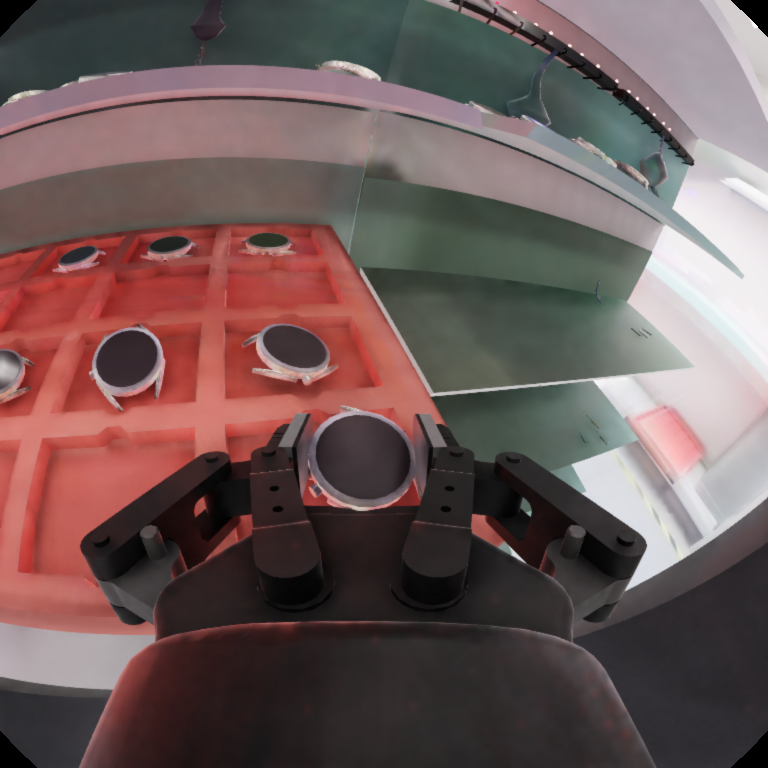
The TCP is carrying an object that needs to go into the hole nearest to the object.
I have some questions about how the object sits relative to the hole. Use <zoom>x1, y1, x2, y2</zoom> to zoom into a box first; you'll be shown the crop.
<zoom>170, 250, 580, 660</zoom>
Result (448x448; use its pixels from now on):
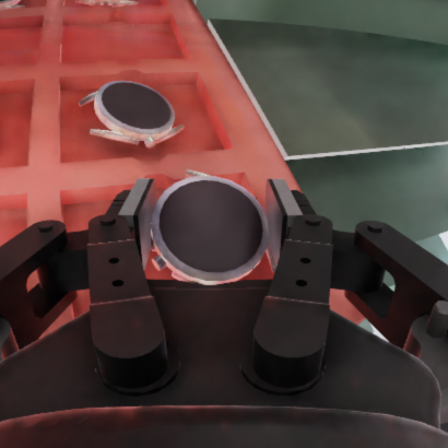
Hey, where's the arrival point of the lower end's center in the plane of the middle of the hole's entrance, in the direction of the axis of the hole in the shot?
(203, 247)
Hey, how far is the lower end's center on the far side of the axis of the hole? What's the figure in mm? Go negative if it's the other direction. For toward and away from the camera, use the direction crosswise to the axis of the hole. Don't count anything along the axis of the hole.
+3
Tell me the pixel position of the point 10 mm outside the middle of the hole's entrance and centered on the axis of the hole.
(176, 234)
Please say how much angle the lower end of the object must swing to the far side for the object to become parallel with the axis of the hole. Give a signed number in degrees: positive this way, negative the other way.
-6
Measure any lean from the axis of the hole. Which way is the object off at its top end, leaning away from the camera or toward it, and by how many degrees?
Toward the camera, 6°
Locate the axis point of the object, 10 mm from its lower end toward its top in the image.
(211, 224)
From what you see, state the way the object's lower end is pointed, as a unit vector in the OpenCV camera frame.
[-0.22, 0.63, 0.74]
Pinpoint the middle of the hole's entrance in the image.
(174, 247)
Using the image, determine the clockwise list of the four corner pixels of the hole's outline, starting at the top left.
(58, 183), (242, 165), (308, 309), (77, 359)
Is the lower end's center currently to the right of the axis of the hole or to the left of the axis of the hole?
right
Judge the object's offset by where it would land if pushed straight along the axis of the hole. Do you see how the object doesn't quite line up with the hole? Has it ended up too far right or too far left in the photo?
It's ended up too far right.
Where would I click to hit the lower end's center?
(207, 235)
